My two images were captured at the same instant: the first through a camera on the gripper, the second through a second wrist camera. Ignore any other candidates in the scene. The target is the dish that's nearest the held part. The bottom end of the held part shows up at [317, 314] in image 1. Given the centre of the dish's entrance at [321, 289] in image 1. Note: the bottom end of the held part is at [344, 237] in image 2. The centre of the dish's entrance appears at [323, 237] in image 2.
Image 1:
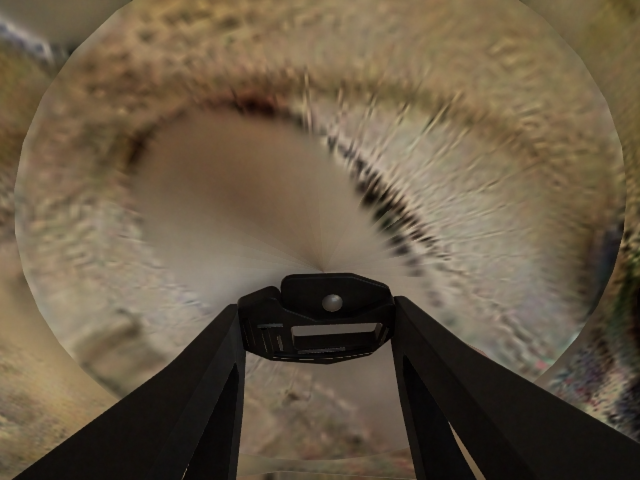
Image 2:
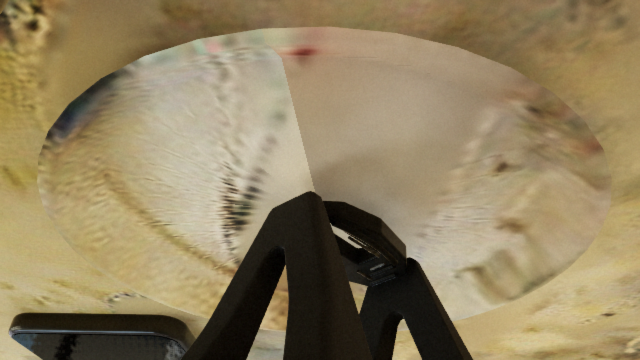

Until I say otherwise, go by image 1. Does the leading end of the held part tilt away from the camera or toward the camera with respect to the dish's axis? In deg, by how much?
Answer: 0°
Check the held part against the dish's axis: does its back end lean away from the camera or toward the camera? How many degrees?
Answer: 0°
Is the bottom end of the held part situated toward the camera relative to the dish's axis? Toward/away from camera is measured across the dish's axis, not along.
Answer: No
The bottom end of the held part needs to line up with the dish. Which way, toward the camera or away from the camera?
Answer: Toward
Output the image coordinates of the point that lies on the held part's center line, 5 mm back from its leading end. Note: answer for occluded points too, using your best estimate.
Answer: [318, 327]
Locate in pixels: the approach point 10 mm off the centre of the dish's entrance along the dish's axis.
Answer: [323, 316]
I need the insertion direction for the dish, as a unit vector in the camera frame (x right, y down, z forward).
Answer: [-0.05, -0.53, 0.85]
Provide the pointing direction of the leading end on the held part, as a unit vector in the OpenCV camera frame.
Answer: [-0.05, -0.54, 0.84]
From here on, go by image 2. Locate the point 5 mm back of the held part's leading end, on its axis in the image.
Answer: [343, 253]
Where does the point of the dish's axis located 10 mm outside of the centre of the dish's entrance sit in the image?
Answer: [321, 270]
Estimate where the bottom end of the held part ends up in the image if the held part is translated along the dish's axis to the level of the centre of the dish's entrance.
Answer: [344, 231]
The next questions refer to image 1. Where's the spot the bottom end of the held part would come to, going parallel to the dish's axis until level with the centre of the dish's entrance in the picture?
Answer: [317, 309]
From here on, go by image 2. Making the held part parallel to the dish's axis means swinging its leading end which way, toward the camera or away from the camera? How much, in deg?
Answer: 0°
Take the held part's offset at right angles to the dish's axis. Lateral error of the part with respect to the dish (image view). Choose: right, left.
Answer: Right
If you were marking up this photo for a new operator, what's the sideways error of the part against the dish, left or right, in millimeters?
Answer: Right, 5.7 mm
